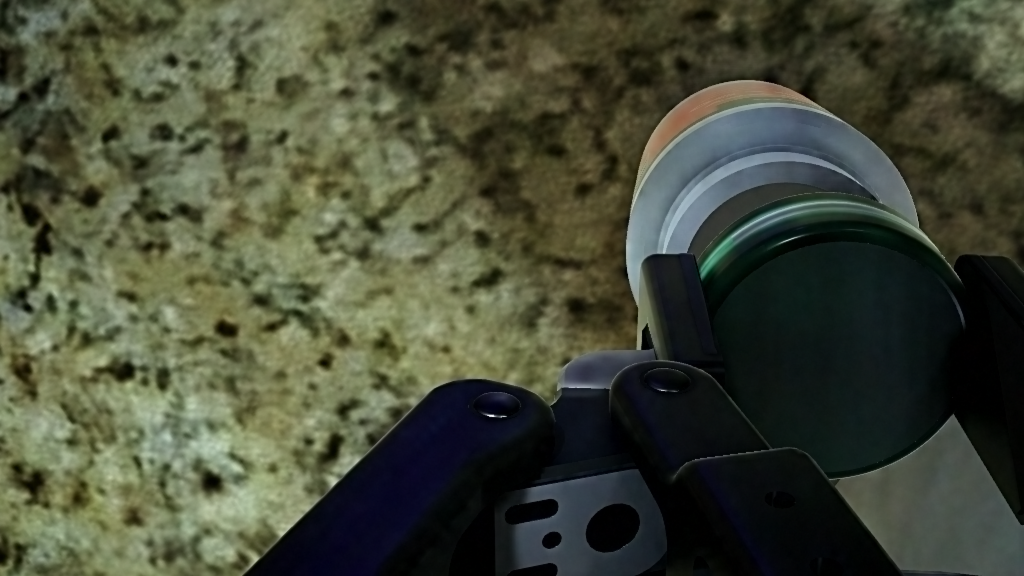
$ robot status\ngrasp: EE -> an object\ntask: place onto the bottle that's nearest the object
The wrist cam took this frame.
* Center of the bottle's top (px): (782, 280)
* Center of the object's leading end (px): (812, 318)
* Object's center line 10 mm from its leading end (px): (826, 349)
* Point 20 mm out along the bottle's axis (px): (796, 313)
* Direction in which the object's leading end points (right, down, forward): [0.05, -0.40, 0.92]

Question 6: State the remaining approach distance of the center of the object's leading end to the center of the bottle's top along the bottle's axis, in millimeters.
Unclear when looking along the axis: roughly 0 to 20 mm. A side view would settle it.
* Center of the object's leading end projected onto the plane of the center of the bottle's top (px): (804, 299)

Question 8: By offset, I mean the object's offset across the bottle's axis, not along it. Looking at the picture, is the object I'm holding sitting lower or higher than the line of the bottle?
lower

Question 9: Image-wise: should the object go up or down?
Up

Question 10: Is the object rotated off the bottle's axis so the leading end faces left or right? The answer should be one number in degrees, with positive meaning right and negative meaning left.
-4

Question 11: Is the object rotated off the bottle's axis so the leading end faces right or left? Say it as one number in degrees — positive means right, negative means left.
-4

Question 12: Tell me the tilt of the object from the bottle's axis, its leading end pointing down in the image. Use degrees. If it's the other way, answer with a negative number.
-10
